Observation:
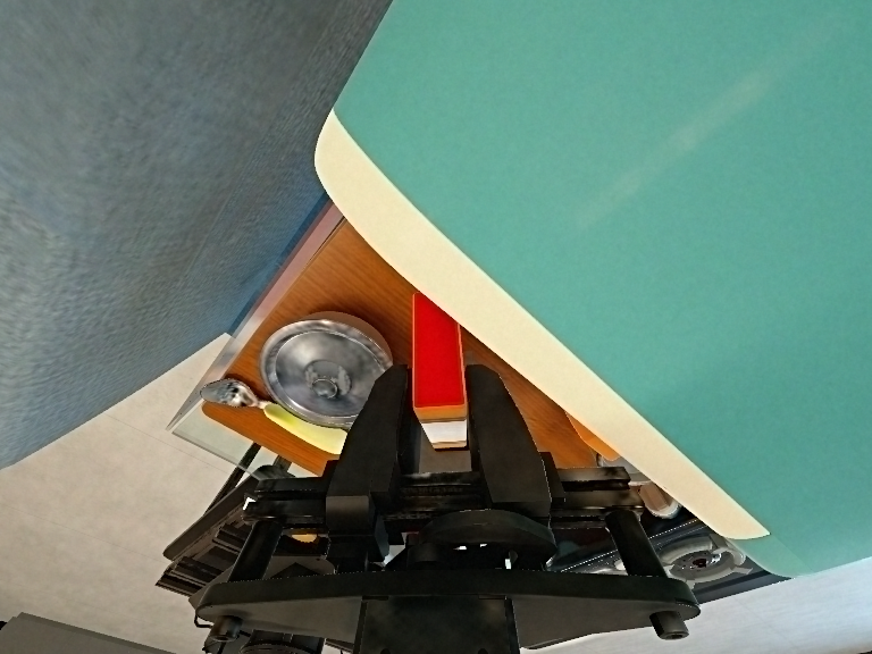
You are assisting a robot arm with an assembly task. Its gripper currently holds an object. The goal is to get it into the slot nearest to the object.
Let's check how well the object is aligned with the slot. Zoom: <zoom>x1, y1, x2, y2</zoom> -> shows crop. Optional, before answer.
<zoom>320, 270, 540, 490</zoom>
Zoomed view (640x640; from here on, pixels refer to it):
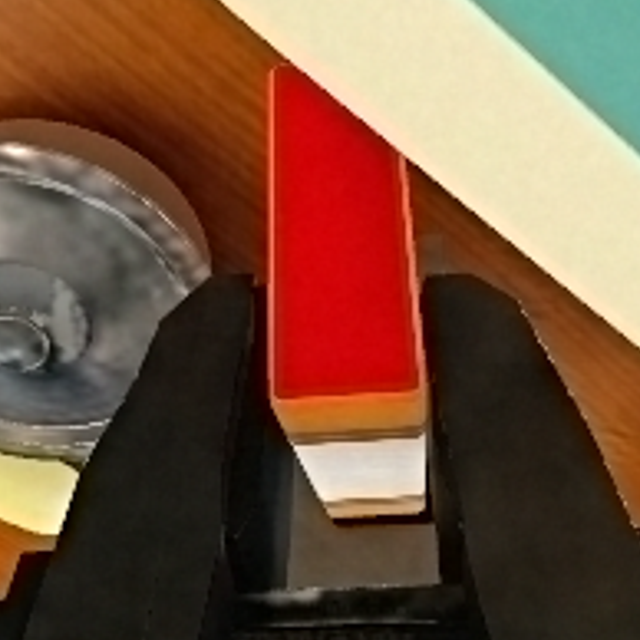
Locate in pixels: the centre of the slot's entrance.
[379, 393]
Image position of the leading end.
[369, 386]
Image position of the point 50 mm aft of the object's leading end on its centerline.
[351, 283]
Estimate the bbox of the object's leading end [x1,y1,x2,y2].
[320, 270, 425, 519]
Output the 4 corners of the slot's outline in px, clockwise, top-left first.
[328, 282], [421, 277], [439, 523], [332, 526]
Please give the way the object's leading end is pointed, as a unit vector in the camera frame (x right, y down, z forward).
[0.08, 0.52, 0.85]
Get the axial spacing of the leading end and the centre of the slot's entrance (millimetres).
12.3 mm
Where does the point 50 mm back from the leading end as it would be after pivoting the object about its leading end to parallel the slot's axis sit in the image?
[350, 286]
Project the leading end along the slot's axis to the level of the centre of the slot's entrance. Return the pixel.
[372, 403]
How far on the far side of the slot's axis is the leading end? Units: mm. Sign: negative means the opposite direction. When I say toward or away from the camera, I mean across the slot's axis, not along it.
-1.7
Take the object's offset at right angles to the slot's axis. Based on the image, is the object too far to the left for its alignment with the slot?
Yes
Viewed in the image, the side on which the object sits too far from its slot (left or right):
Left
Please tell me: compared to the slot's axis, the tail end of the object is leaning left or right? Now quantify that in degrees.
0°
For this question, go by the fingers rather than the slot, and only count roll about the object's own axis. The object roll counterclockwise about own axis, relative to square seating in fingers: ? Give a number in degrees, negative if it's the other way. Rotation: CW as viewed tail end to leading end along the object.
1
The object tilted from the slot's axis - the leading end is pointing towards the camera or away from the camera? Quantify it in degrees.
towards, 1°
